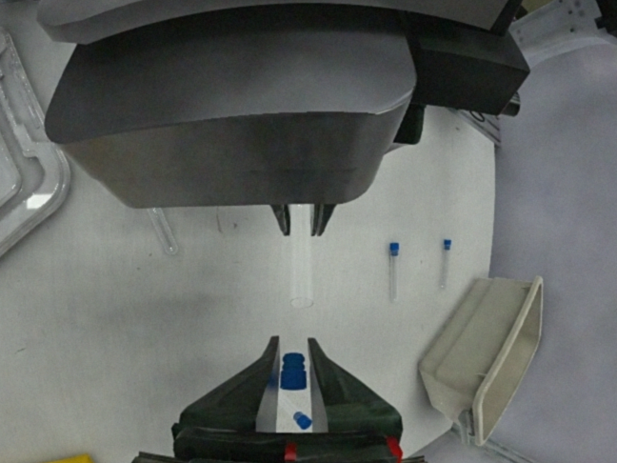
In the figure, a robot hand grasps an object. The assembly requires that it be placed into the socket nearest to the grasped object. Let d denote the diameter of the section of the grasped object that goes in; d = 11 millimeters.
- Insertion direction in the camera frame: [0.04, -0.84, 0.53]
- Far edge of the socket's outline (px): [301, 307]
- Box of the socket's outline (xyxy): [290, 298, 312, 307]
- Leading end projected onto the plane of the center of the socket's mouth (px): [294, 306]

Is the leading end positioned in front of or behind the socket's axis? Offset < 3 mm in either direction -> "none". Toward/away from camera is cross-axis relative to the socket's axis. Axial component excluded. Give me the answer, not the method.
Behind

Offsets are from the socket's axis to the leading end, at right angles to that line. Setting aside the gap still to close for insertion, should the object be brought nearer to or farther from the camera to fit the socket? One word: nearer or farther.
nearer
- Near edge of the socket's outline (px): [301, 298]
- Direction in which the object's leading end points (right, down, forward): [0.03, -0.86, 0.51]
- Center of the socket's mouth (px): [301, 303]
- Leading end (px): [293, 355]
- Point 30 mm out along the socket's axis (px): [301, 359]
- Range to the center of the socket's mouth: 15.9 cm
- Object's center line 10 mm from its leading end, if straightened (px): [293, 374]
